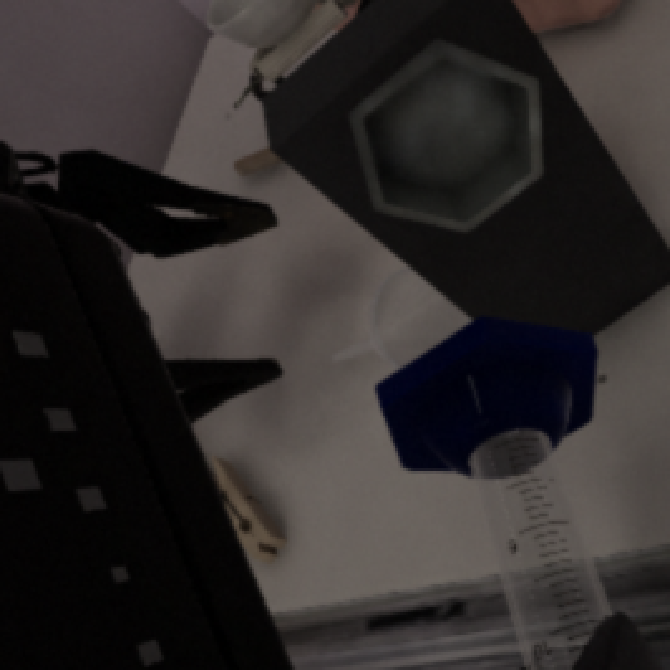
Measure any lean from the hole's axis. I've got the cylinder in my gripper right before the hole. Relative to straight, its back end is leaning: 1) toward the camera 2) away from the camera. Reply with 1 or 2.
2
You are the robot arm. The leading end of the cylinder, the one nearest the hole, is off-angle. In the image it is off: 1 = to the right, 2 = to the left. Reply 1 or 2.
1
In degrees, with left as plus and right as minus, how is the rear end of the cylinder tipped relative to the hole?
+2.6°
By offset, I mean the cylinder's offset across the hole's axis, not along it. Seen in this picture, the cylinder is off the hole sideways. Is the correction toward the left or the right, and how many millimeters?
Toward the right, 18.0 mm
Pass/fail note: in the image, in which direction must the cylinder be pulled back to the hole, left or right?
Right
